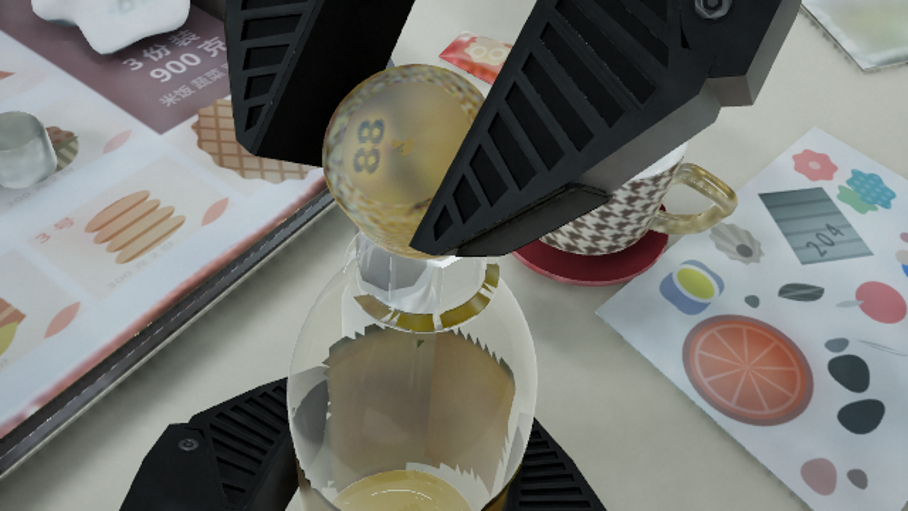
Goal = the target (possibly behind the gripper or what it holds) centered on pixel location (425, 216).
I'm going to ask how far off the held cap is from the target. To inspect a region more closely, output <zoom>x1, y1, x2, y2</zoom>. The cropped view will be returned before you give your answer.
<zoom>250, 40, 550, 340</zoom>
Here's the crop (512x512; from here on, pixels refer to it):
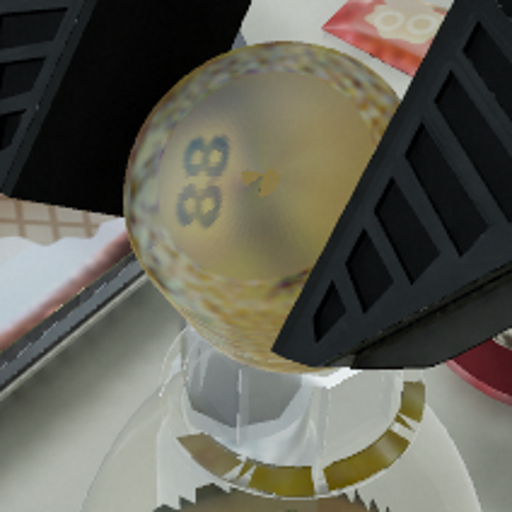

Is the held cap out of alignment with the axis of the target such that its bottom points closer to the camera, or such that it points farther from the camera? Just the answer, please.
Farther

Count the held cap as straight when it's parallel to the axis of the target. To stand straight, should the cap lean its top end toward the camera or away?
away

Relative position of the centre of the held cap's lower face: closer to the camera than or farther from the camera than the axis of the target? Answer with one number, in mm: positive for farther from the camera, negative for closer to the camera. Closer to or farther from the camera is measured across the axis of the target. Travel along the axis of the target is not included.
0.3

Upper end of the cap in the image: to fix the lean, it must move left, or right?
right

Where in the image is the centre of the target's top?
(299, 300)

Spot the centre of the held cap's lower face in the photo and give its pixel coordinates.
(306, 237)

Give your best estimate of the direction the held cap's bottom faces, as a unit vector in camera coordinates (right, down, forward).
[0.21, 0.28, 0.94]

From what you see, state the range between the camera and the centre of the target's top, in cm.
16.2 cm

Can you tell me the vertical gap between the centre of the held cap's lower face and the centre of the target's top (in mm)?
9.7

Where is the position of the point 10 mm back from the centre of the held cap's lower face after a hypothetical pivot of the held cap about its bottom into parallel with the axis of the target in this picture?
(312, 167)

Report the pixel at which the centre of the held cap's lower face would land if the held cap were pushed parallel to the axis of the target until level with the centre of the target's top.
(301, 298)

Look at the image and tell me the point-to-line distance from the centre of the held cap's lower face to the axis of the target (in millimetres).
0.4
